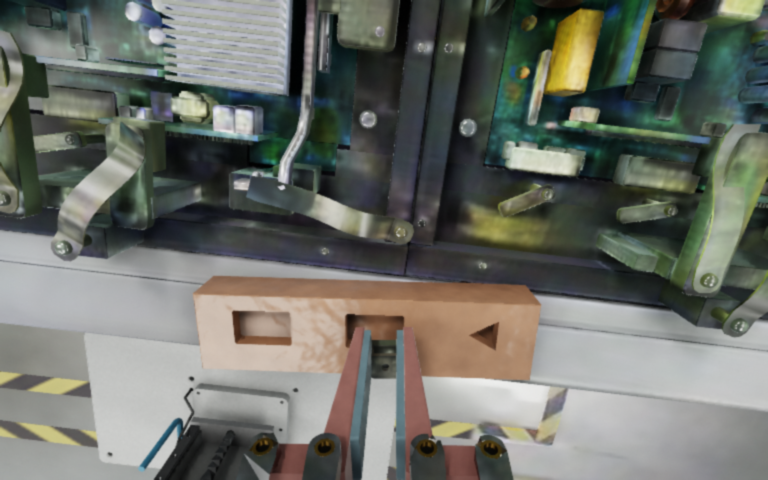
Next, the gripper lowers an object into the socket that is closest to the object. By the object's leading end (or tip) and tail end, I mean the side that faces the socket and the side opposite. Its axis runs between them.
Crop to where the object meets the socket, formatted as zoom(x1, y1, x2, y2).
zoom(320, 260, 460, 400)
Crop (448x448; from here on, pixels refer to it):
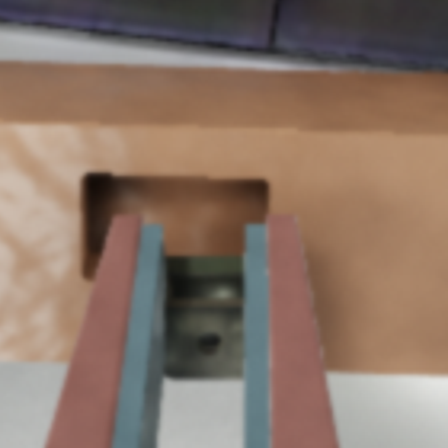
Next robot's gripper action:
Twist the object 3° clockwise, as seen from its tail end. Shift the object 3.8 mm left and 7.8 mm toward the camera. Then slide it straight in.
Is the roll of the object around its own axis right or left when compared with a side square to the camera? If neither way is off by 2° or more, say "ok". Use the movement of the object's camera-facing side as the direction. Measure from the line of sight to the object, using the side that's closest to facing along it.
Left
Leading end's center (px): (194, 292)
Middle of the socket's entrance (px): (174, 230)
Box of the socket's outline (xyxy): [80, 173, 270, 286]
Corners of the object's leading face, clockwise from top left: (117, 256), (268, 255), (269, 328), (121, 329)
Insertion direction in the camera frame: [0.02, -0.29, 0.96]
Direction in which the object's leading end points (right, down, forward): [0.03, -0.28, 0.96]
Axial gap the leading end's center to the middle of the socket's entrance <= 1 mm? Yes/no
No
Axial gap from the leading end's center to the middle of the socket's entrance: 4.6 mm
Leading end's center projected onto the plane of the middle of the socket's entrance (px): (195, 276)
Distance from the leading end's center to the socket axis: 8.7 mm
